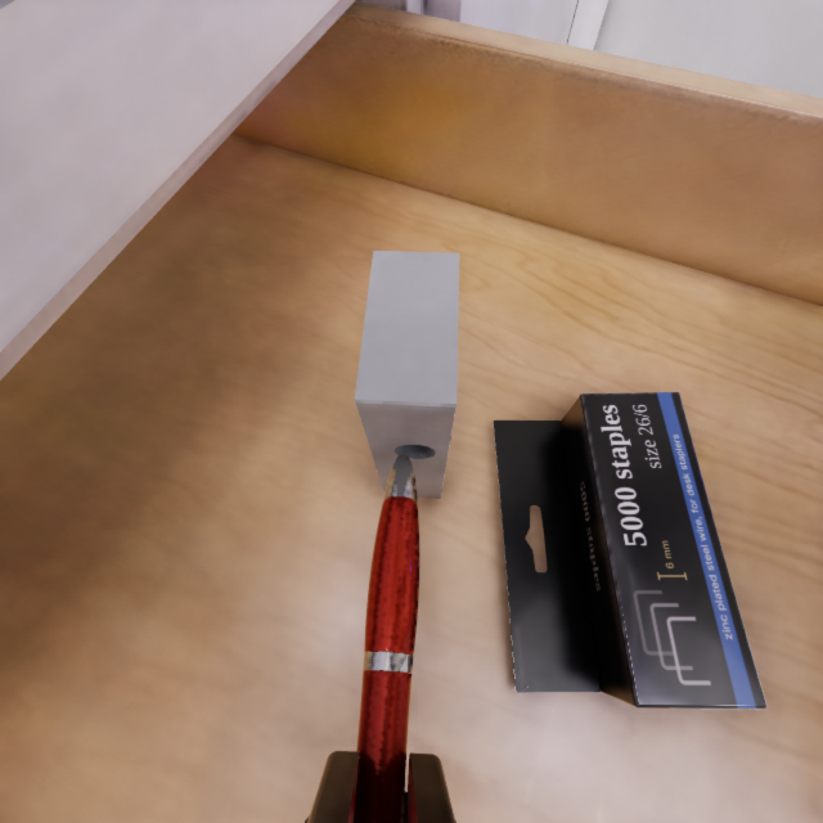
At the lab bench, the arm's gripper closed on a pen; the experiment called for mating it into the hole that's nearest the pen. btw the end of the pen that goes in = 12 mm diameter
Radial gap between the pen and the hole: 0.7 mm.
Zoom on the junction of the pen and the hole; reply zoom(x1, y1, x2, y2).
zoom(270, 380, 490, 600)
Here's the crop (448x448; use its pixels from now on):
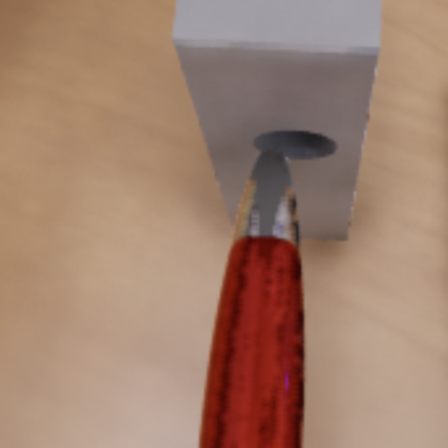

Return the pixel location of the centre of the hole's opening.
[295, 145]

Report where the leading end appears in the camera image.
[272, 153]

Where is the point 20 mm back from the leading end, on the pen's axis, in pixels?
[262, 283]

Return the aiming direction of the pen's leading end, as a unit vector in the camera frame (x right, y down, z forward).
[0.06, -0.83, 0.55]

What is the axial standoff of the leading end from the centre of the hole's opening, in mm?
3

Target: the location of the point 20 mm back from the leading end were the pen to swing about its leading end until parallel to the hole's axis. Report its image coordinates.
[262, 289]

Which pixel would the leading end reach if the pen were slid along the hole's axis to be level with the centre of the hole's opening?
[273, 136]

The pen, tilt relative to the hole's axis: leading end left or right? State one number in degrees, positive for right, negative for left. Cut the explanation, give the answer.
0

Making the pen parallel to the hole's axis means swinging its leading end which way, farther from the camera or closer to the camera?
Closer

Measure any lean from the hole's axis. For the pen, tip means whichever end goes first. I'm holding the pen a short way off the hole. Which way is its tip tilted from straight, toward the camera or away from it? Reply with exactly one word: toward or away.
away

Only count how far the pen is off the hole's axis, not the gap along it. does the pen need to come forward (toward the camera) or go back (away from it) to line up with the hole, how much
back, 3 mm

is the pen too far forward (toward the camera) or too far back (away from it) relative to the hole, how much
too far forward, 3 mm
